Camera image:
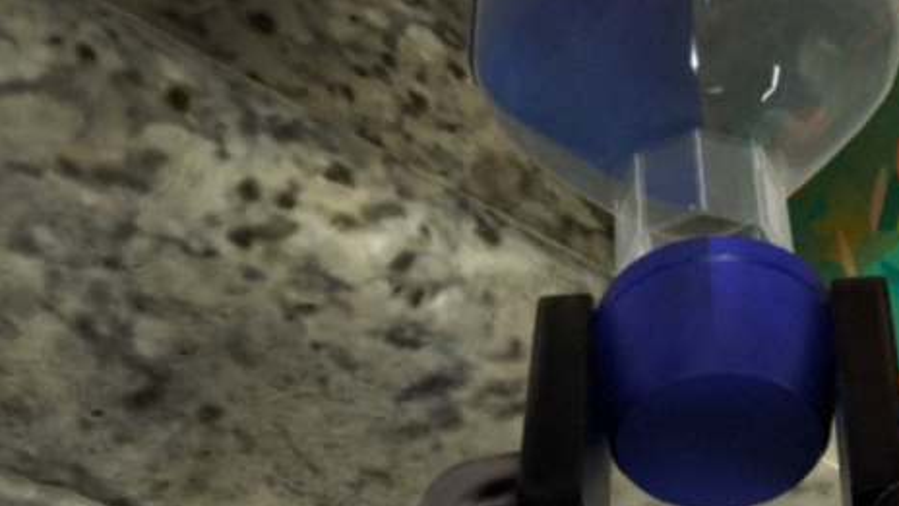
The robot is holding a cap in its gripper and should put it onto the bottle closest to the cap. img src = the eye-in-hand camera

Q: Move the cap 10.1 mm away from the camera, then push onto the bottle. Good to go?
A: No. Swing the cap's rear end 4 deg away from the camera, pivoting on its leading end. Then make that move, and push it straight on.
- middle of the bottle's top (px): (705, 272)
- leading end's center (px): (714, 323)
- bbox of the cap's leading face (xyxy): [594, 230, 834, 405]
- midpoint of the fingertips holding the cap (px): (717, 345)

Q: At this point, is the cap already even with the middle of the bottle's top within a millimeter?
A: no
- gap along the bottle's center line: 19.4 mm
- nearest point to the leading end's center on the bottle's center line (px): (713, 373)
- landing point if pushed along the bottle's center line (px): (705, 222)
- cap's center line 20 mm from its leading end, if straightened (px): (724, 443)
